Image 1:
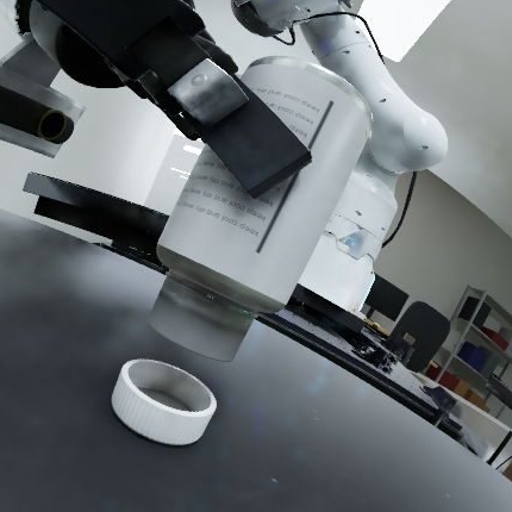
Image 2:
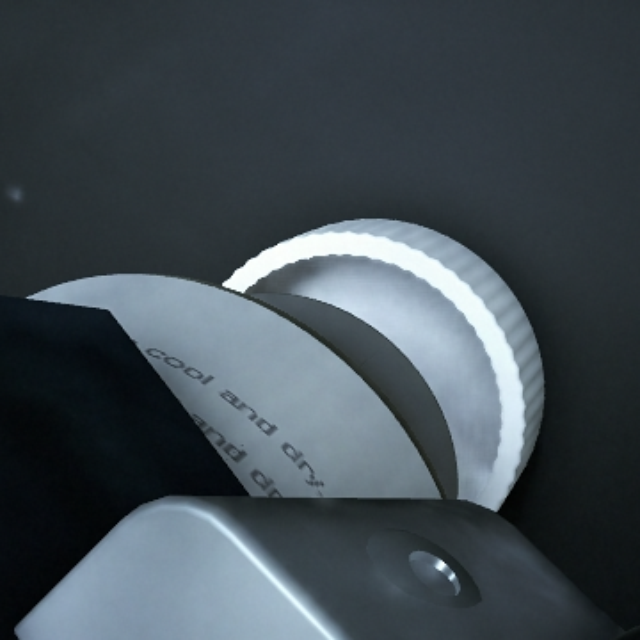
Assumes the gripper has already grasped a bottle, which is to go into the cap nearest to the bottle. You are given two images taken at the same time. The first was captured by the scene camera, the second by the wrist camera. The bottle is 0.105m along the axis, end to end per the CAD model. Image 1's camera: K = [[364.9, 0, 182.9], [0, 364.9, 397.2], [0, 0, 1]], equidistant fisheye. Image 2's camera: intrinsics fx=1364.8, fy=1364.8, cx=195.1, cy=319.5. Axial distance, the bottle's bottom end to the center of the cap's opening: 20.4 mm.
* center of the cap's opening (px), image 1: x=170, y=384
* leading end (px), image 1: x=190, y=338
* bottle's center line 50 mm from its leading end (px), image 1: x=250, y=215
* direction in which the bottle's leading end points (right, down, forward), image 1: [-0.41, 0.83, 0.37]
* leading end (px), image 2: x=284, y=464
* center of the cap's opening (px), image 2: x=345, y=408
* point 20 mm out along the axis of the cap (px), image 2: x=285, y=456
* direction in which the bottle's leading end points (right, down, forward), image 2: [0.42, -0.24, 0.87]
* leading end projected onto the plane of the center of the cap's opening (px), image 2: x=345, y=414
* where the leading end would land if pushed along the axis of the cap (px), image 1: x=170, y=384
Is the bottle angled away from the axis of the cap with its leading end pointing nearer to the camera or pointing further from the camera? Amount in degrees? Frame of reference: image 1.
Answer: nearer, 4.1°
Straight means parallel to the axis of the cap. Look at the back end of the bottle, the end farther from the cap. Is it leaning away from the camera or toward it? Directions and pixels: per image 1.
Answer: Away
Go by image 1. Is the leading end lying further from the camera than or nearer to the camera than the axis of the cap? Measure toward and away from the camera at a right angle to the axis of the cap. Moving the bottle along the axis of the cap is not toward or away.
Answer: further
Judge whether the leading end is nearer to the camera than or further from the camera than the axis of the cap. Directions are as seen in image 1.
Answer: further
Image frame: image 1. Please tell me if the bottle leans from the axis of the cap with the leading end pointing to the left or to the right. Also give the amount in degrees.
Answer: left, 1.2°
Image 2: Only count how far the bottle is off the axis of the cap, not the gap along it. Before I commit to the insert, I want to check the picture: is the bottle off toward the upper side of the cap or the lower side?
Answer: It's off toward the lower side in the picture.
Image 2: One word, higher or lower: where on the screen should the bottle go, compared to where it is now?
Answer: higher
